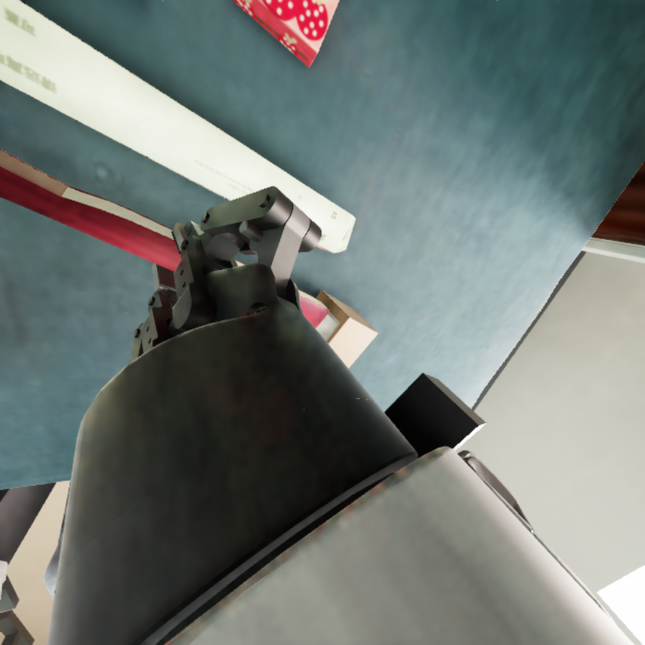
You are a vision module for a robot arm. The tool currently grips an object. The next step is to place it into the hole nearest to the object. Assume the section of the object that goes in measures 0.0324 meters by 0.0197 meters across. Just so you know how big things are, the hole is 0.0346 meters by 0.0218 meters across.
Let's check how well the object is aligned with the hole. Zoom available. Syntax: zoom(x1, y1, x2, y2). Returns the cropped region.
zoom(280, 250, 390, 360)
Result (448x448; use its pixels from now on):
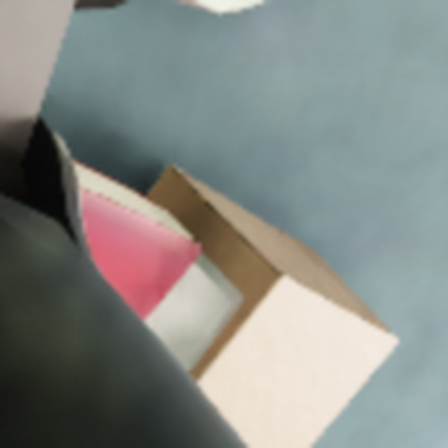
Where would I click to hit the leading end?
(149, 275)
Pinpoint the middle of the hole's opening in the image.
(173, 331)
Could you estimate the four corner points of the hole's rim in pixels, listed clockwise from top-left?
(192, 260), (234, 304), (154, 404), (118, 355)
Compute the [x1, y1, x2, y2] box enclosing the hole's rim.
[118, 260, 234, 404]
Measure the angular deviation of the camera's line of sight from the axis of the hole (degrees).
44
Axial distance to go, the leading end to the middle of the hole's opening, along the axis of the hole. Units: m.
0.010 m
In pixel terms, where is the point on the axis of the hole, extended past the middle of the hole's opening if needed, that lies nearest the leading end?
(149, 321)
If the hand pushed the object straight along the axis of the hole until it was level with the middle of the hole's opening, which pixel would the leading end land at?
(172, 286)
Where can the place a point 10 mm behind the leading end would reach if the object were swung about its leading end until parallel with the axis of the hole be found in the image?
(123, 263)
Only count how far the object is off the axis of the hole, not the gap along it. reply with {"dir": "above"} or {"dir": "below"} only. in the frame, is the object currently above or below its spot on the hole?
{"dir": "above"}
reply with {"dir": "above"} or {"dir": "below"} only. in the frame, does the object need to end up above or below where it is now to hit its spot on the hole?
{"dir": "below"}
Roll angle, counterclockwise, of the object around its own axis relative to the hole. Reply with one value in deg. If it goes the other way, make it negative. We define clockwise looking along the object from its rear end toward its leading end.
-1
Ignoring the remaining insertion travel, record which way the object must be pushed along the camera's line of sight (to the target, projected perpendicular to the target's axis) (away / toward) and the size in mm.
Toward, 8 mm
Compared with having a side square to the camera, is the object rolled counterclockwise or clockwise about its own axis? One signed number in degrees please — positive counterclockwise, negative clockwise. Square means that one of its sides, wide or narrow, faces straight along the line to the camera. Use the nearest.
-19
